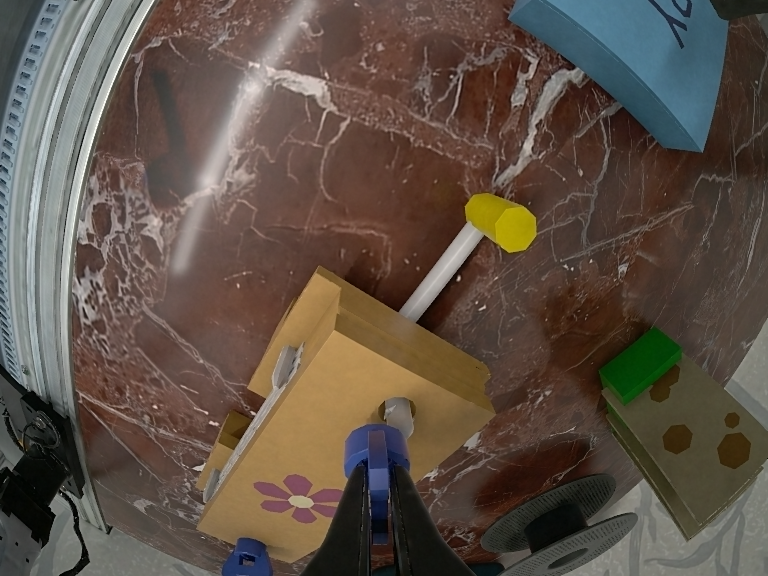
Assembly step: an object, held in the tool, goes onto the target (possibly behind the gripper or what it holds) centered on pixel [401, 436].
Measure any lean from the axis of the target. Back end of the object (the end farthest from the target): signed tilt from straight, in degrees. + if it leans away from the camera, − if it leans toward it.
-5°
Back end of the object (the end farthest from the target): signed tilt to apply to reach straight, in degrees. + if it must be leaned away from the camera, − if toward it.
5°
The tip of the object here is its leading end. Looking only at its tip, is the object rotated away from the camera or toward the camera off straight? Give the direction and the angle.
Away from the camera, 5°
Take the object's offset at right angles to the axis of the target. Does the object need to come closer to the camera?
Yes.
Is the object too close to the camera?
No.
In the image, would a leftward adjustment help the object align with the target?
No
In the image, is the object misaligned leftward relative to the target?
Yes
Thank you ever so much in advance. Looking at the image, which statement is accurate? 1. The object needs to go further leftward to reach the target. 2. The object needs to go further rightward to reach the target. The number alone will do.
2
